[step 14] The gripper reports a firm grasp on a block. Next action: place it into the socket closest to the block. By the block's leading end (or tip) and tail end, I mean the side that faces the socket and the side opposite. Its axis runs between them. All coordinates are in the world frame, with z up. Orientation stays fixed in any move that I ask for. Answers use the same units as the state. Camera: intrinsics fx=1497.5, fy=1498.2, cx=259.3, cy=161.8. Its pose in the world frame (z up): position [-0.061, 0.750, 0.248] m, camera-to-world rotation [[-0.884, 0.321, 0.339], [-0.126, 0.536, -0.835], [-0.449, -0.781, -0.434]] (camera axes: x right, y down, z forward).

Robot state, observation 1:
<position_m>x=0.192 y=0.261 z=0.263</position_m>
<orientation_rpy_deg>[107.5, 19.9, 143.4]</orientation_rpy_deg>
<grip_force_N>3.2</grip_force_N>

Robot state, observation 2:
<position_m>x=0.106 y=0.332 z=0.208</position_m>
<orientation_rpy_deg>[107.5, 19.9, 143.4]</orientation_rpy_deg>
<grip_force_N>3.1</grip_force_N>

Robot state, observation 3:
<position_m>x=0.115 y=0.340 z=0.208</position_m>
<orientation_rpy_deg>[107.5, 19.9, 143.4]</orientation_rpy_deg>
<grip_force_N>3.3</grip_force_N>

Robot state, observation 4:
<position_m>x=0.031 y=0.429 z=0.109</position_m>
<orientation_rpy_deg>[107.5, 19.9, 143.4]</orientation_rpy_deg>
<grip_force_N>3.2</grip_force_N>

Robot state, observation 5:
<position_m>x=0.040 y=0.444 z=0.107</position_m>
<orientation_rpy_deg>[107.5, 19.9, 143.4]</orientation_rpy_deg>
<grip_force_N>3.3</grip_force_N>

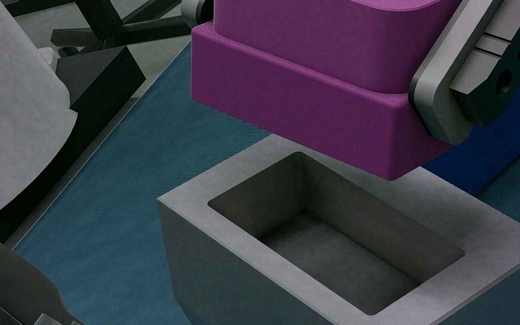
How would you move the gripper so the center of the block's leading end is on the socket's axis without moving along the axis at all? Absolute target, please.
x=0.041 y=0.445 z=0.107
